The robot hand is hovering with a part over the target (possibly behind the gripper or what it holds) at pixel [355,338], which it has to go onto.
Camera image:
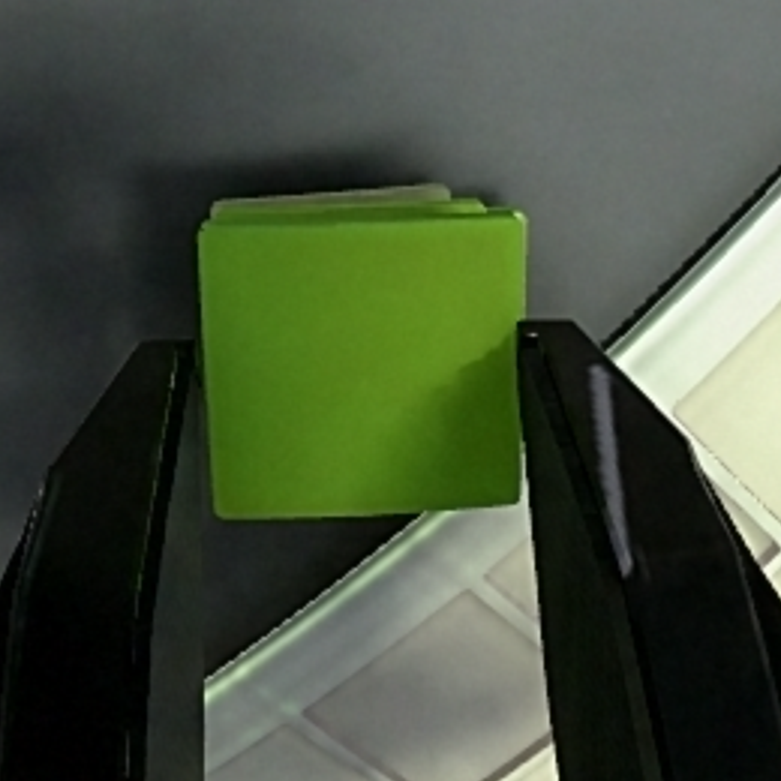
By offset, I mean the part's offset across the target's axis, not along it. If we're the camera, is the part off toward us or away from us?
toward us
